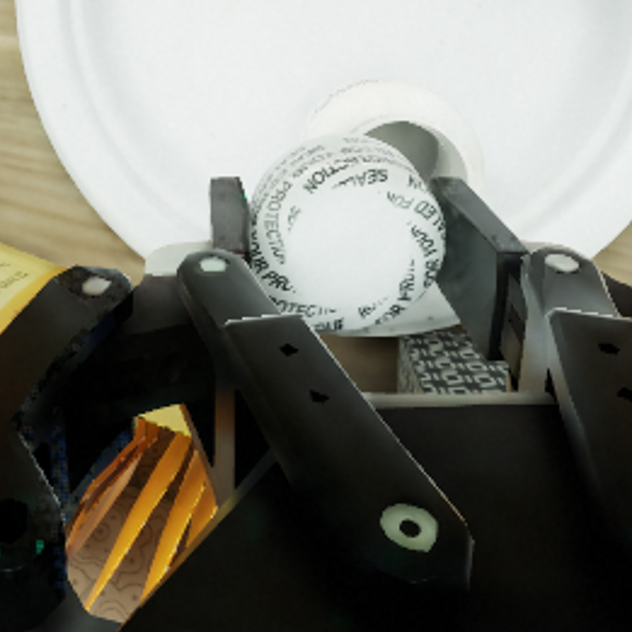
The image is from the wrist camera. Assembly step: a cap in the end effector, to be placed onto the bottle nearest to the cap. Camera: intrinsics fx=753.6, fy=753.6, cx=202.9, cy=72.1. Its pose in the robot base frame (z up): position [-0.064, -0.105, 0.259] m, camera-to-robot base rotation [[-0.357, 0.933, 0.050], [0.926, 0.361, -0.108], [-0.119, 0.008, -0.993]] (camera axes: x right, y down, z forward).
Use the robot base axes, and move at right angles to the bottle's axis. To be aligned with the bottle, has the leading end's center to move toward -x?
yes
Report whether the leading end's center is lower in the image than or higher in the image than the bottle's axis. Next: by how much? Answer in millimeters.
5 mm lower
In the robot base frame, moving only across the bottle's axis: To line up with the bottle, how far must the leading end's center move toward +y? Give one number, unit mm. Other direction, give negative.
12
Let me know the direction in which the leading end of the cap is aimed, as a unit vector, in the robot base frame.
[-0.25, -0.22, -0.94]
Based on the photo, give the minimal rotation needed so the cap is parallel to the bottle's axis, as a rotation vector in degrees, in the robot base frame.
[13, -14, 0]
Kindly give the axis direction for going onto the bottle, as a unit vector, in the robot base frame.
[0.00, 0.00, -1.00]
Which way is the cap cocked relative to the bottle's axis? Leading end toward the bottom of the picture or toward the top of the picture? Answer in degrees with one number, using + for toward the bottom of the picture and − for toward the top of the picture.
-17.9
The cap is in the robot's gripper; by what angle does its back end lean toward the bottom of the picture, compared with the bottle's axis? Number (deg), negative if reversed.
17.9
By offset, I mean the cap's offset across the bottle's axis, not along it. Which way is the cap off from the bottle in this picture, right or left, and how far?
Left, 15 mm
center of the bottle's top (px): (403, 183)
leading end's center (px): (336, 210)
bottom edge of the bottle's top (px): (403, 253)
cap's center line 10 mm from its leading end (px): (345, 233)
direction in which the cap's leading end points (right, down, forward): [0.00, -0.32, 0.95]
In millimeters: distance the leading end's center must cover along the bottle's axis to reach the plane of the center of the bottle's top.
Can't tell exactly from nearly end-on: probably 0 to 10 mm. A side view would settle it.
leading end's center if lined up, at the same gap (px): (407, 188)
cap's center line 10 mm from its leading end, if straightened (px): (339, 219)
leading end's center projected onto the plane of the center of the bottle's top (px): (335, 205)
